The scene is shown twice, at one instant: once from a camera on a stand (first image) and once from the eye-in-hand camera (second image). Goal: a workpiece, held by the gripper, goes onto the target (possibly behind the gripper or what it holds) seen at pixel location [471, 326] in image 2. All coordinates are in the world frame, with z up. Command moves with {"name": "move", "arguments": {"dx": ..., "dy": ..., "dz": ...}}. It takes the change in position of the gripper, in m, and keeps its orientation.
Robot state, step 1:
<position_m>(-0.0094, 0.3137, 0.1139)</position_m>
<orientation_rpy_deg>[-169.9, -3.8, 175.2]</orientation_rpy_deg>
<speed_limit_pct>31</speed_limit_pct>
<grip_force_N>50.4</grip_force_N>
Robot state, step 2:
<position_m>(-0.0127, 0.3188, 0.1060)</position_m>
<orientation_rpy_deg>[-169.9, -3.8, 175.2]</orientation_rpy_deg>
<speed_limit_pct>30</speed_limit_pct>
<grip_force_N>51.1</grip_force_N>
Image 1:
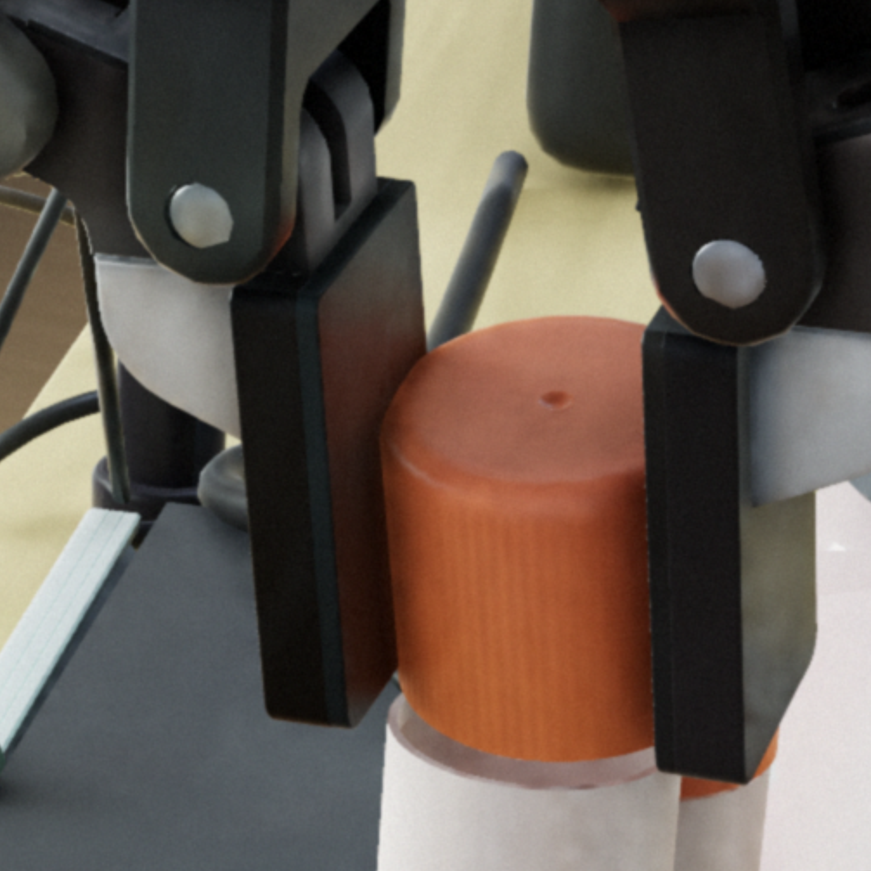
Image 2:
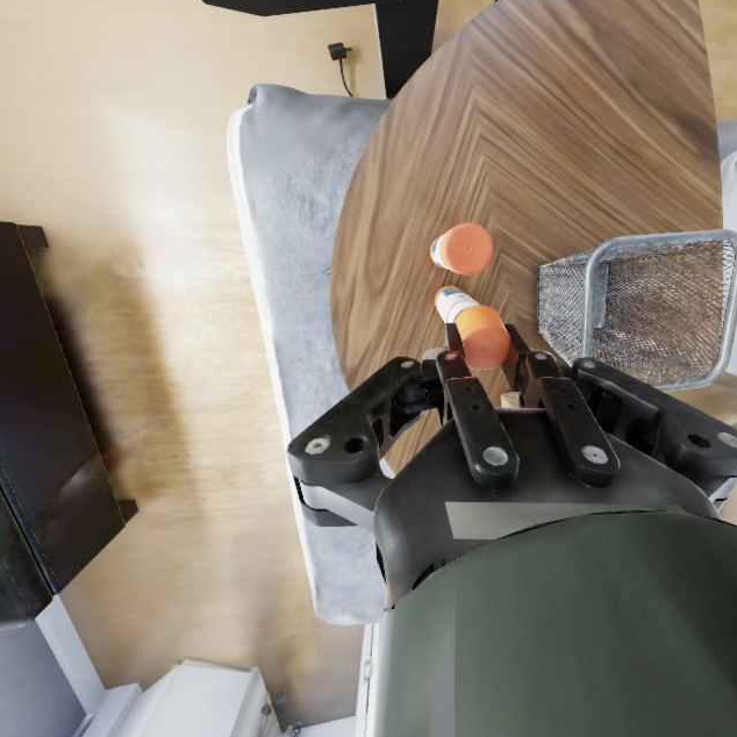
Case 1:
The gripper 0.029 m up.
{"name": "move", "arguments": {"dx": 0.0000, "dy": 0.0000, "dz": 0.0290}}
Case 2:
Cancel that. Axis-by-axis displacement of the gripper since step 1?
(-0.0033, 0.0051, -0.0079)
